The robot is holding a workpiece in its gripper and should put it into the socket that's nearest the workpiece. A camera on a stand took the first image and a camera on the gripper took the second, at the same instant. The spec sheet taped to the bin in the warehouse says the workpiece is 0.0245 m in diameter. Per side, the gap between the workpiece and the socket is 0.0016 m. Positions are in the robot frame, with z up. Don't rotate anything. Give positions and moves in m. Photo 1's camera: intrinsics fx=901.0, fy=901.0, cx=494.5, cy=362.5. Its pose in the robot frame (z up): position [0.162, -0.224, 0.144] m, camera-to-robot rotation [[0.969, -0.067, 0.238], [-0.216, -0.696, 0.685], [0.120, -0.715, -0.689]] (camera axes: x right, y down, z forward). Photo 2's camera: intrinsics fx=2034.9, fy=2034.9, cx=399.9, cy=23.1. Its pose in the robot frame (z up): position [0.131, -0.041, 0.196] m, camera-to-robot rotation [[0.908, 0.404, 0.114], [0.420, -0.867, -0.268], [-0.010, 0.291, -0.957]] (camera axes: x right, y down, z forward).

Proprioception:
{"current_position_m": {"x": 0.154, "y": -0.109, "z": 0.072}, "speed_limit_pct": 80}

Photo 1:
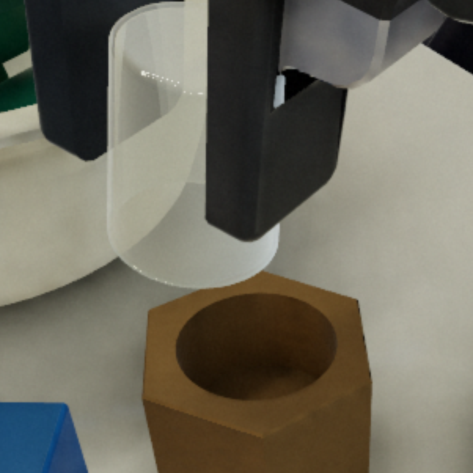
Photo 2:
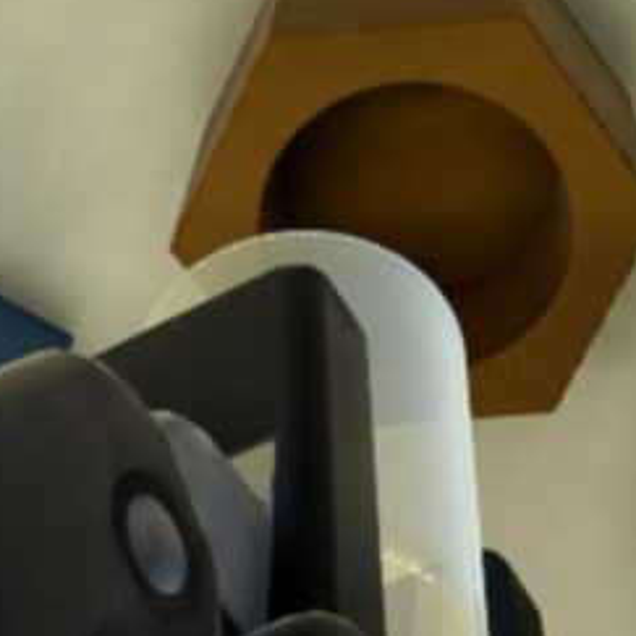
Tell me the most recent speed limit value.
80%
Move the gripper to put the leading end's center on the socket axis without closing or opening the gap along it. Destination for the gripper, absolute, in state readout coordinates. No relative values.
{"x": 0.162, "y": -0.106, "z": 0.072}
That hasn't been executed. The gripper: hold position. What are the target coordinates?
{"x": 0.154, "y": -0.109, "z": 0.072}
